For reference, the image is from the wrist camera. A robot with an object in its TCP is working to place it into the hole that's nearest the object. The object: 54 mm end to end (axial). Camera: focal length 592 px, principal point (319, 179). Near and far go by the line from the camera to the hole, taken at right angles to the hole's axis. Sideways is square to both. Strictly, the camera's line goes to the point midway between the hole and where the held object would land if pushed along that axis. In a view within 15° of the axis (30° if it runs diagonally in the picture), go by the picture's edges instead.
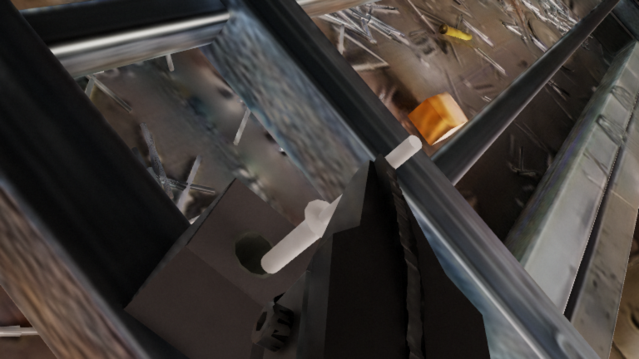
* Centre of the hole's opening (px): (255, 253)
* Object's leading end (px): (270, 264)
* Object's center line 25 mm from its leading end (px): (325, 217)
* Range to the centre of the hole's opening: 14.0 cm
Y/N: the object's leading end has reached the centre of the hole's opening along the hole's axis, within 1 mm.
Yes
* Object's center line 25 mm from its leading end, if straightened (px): (334, 210)
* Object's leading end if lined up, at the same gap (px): (257, 251)
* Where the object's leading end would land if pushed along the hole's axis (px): (268, 265)
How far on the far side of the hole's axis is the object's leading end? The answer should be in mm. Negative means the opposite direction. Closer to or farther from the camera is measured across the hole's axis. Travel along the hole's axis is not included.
0.5
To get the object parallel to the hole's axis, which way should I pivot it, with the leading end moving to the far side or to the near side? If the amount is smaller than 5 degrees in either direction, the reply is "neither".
Near side
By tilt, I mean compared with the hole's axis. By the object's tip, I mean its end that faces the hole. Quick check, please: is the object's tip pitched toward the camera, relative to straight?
No
